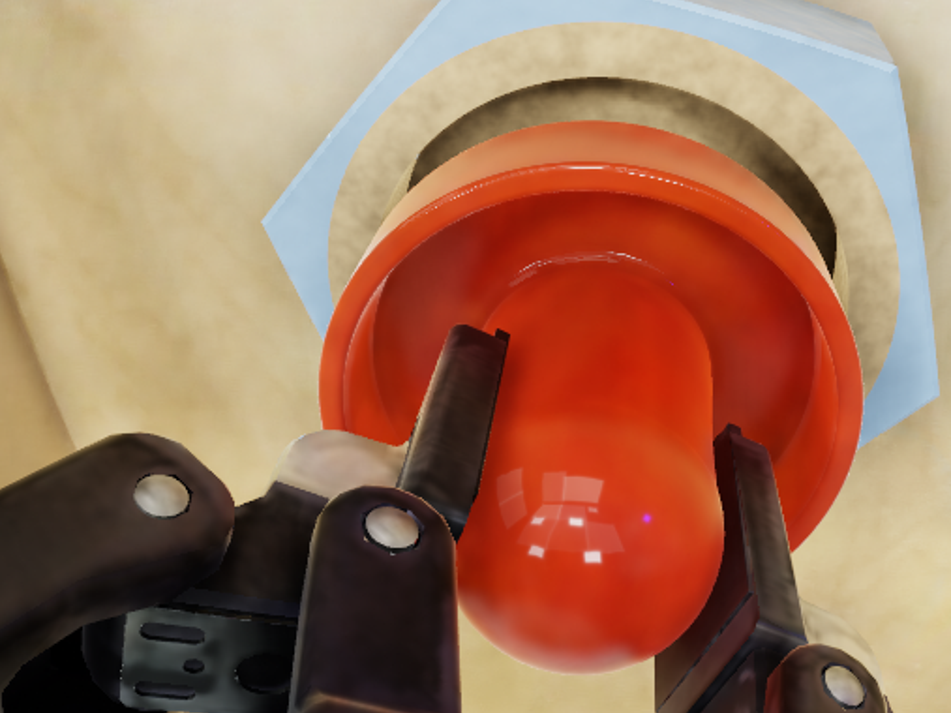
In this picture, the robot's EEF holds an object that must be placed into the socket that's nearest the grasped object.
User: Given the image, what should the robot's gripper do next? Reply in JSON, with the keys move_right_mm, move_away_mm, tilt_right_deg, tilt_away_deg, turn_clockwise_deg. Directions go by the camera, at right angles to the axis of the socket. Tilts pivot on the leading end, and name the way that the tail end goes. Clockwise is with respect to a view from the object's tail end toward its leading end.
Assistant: {"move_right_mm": 0.7, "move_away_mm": -3.2, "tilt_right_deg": -3, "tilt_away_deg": 6, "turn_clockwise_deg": 0}
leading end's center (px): (593,358)
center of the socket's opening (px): (607,307)
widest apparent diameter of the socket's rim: 476 px
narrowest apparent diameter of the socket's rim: 402 px
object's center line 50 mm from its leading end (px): (576,590)
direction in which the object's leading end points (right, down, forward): [0.06, -0.55, 0.83]
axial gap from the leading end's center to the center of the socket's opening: 9.6 mm
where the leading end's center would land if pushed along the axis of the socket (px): (599,323)
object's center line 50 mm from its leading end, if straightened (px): (544,618)
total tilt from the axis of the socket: 7°
